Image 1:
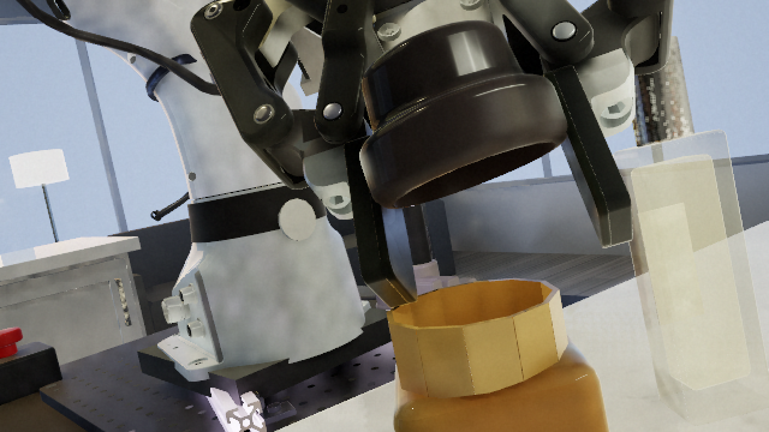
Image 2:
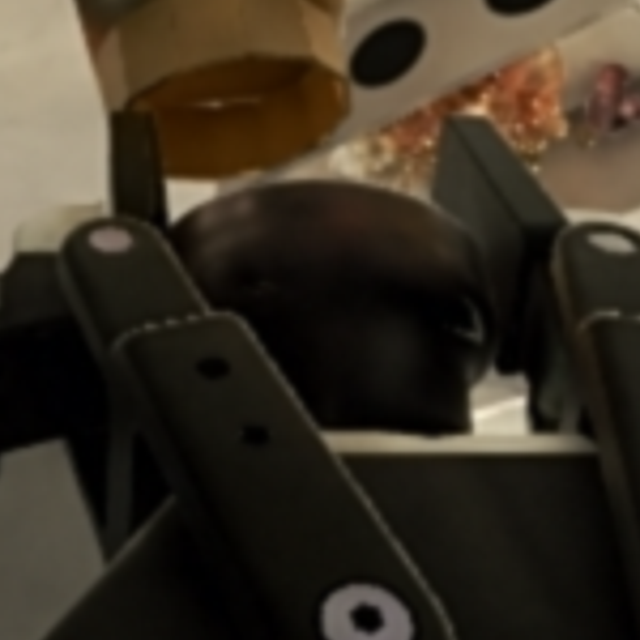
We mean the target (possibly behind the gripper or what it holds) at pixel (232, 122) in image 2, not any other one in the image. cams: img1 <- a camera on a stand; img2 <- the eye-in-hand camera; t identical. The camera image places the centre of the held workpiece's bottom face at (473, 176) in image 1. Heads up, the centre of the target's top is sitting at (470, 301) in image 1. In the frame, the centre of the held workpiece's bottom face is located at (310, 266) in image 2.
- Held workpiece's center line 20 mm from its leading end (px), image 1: (443, 96)
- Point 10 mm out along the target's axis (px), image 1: (462, 257)
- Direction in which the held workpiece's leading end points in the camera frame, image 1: [0.33, 0.93, -0.12]
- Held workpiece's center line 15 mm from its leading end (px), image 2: (318, 364)
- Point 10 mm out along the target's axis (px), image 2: (244, 179)
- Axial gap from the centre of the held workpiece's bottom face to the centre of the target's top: 27.1 mm
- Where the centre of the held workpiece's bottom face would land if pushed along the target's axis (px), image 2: (270, 102)
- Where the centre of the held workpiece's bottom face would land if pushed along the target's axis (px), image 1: (494, 292)
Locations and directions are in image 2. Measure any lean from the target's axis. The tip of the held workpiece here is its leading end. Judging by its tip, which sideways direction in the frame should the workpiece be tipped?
Left
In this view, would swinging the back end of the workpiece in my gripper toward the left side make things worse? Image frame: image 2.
Yes
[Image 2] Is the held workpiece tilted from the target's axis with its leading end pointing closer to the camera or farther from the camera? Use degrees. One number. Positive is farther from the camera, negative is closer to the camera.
13
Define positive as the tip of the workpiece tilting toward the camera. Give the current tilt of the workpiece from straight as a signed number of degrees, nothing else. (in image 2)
-13
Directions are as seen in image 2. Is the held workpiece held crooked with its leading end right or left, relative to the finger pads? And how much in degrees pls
4° right
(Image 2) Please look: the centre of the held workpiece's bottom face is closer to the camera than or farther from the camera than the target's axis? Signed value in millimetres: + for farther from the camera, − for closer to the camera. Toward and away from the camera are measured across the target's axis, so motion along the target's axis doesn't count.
-3.6
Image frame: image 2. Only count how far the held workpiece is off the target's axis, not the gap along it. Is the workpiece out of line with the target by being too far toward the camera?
Yes
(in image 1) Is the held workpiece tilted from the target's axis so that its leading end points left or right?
Right
